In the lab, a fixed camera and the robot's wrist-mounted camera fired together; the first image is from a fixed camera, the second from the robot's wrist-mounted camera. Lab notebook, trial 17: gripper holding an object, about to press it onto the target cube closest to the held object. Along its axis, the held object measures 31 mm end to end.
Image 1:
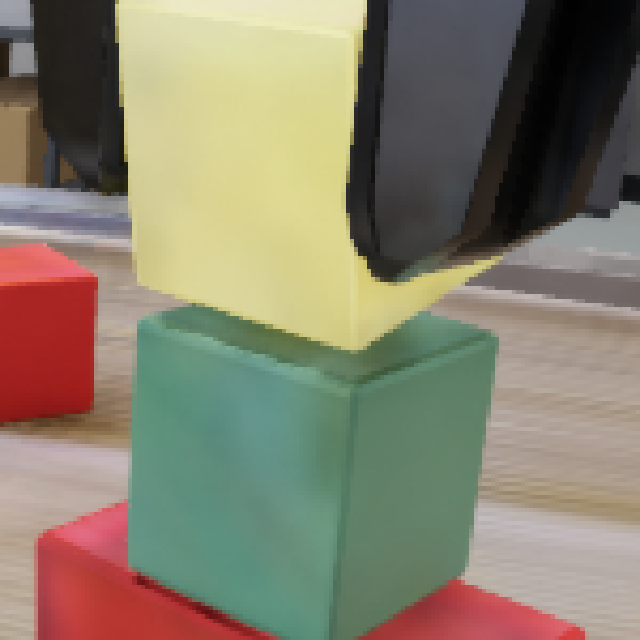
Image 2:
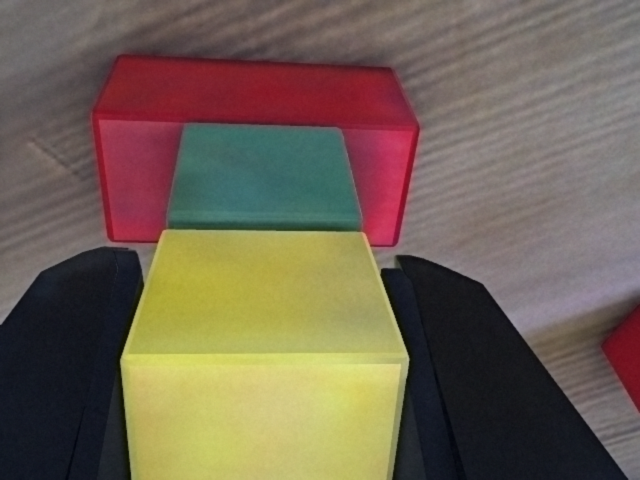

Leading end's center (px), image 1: (325, 271)
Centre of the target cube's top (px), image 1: (323, 322)
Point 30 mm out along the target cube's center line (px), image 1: (349, 44)
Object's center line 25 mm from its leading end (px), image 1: (320, 41)
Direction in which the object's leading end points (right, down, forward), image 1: [0.01, 0.88, 0.47]
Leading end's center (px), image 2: (263, 315)
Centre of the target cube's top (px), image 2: (263, 293)
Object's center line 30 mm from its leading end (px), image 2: (265, 463)
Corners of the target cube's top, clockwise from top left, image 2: (163, 215), (365, 218), (345, 357), (175, 358)
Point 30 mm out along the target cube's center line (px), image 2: (267, 457)
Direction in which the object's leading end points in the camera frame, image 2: [-0.08, -0.43, 0.90]
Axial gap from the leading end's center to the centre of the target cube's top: 5.9 mm
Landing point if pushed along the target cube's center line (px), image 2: (263, 290)
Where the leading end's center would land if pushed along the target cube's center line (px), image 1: (320, 323)

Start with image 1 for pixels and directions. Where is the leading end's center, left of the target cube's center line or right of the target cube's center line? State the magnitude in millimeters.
Left, 0.3 mm

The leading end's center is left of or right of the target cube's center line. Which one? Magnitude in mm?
Left, 0.3 mm

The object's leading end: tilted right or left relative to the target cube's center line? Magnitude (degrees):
Right, 5.9°

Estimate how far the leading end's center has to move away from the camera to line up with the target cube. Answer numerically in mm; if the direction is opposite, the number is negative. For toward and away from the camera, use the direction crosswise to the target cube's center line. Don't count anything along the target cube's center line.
+0.6

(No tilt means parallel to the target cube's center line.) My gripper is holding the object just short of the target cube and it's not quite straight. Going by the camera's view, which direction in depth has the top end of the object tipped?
Toward the camera

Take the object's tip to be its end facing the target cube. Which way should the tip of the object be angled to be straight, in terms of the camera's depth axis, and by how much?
Toward the camera, 9.6°
